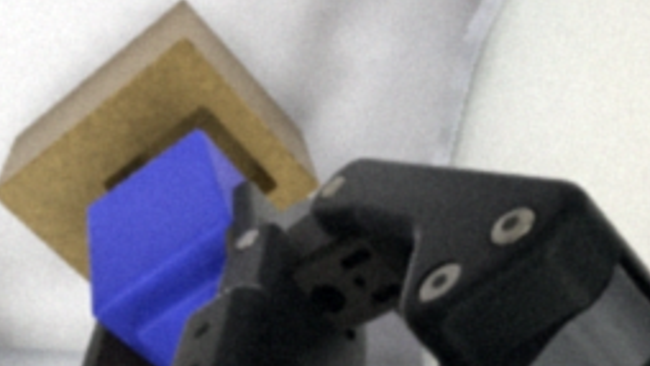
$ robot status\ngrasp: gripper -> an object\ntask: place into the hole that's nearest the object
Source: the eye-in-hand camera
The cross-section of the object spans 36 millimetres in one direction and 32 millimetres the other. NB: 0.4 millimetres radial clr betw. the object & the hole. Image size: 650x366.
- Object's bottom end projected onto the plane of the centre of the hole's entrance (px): (178, 177)
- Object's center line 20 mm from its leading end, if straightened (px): (178, 249)
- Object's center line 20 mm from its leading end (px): (189, 254)

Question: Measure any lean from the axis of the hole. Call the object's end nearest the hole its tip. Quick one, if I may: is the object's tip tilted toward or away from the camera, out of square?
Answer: Toward

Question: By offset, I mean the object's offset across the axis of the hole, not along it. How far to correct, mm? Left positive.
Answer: -3.3 mm
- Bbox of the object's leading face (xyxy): [83, 124, 269, 279]

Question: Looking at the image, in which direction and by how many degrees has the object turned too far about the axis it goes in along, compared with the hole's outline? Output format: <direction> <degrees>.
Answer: clockwise 4

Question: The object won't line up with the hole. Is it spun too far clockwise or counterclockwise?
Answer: It's spun 4° too far clockwise.

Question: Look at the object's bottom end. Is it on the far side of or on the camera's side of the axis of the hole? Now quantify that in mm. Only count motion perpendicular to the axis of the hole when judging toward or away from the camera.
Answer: 2.5 mm to the camera's side
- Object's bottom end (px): (178, 205)
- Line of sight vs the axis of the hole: 29°
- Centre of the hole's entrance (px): (190, 185)

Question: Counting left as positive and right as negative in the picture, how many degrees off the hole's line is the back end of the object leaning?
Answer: -7°

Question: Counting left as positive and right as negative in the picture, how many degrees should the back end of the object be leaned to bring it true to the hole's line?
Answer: 7°

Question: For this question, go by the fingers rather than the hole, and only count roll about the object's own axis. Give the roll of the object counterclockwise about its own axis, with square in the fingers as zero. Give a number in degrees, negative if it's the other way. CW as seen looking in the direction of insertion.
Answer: -4

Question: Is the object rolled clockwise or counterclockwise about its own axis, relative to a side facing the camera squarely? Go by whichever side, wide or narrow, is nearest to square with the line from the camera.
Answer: Counterclockwise
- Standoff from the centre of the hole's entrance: 15.3 mm
